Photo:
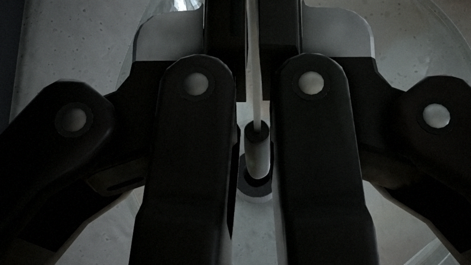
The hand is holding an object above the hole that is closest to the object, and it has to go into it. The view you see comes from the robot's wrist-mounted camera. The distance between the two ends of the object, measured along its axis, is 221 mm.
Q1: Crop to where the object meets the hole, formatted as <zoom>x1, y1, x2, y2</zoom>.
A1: <zoom>220, 130, 320, 230</zoom>
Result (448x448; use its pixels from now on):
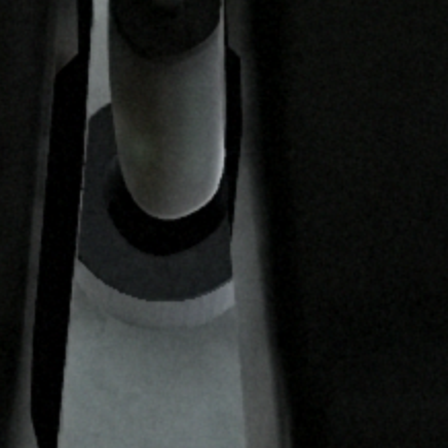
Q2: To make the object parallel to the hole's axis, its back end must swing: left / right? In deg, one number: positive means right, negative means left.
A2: 1
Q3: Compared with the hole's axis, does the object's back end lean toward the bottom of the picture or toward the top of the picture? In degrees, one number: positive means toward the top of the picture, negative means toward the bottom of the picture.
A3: 1
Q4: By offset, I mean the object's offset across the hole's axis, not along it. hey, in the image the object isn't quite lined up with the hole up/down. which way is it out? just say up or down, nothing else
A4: down
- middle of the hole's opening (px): (165, 192)
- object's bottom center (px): (171, 173)
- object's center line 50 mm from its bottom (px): (169, 75)
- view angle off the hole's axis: 11 deg
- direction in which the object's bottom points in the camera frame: [0.04, 0.27, 0.96]
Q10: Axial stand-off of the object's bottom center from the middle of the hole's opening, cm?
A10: Hard to tell from nearly end-on: roughly 0.00 to 3.40 cm. A look from the side would settle it.
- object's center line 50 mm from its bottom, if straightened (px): (176, 80)
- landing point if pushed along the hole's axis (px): (169, 213)
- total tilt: 1 deg
